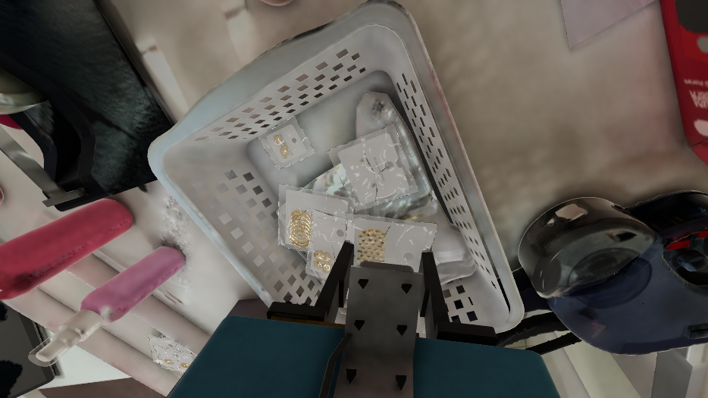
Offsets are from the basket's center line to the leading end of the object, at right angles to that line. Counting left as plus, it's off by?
-30 mm
